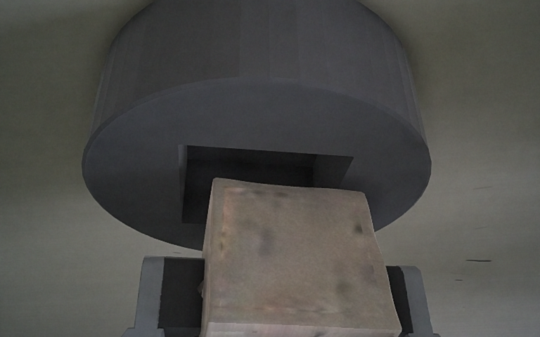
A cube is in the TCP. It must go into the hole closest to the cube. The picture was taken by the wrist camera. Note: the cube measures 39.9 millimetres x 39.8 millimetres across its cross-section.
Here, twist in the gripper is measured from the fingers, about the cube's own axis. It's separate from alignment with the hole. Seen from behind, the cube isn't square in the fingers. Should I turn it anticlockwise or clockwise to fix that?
anticlockwise

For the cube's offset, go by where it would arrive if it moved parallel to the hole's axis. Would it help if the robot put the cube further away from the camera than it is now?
No

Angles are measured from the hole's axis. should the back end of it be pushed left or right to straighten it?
left

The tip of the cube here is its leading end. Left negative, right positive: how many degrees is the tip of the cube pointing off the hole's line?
-3°

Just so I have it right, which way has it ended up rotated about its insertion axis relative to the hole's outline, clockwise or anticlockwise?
Clockwise

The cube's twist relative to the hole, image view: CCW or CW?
CW

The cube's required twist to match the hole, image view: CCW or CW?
CCW

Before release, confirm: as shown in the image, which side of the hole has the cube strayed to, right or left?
Right

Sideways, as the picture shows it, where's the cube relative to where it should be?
Too far right

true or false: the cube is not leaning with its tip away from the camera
false

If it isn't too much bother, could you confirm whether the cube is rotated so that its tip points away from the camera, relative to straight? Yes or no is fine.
Yes
